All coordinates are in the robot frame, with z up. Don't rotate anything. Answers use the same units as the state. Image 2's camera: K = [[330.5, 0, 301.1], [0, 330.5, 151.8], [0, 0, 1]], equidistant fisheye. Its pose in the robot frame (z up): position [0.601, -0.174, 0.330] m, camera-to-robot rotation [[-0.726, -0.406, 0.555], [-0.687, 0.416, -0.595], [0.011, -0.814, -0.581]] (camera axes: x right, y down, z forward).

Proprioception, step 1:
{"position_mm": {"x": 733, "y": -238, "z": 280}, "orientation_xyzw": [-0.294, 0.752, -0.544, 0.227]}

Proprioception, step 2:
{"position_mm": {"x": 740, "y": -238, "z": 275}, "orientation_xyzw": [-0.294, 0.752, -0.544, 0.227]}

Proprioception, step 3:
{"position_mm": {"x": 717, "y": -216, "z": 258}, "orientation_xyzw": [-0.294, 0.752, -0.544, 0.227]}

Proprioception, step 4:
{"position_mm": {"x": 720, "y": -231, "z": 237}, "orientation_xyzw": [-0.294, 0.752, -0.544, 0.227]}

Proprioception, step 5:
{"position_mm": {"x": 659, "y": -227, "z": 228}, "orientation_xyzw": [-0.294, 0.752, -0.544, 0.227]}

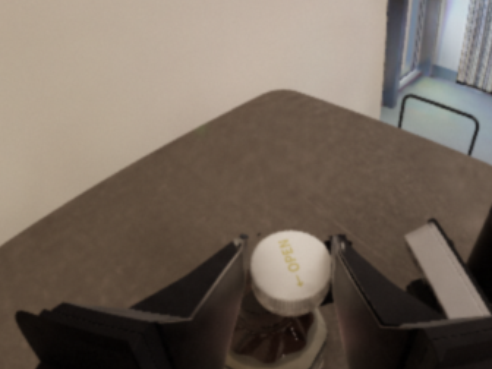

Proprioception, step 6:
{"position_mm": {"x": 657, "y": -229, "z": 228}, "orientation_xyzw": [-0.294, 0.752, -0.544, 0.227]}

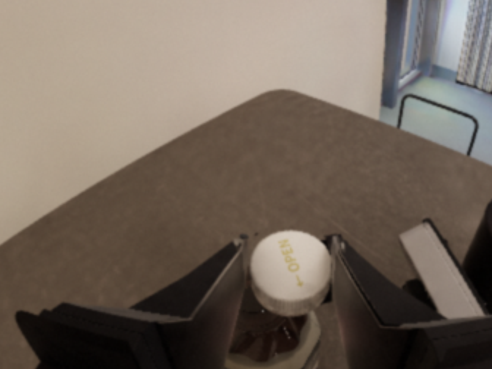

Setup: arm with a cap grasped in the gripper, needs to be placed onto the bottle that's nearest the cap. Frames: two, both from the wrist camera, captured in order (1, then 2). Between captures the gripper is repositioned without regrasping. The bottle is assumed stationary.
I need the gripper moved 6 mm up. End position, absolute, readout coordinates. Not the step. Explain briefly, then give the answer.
Now at {"x": 657, "y": -229, "z": 228}
Move by {"x": 0, "y": 0, "z": 6}
x: 657 + 0 = 657
y: -229 + 0 = -229
z: 228 + 6 = 234
Answer: {"x": 657, "y": -229, "z": 234}
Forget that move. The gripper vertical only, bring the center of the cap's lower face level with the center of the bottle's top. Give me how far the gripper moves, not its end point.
{"x": 0, "y": 0, "z": -11}
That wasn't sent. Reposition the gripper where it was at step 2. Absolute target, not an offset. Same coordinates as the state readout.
{"x": 740, "y": -238, "z": 275}
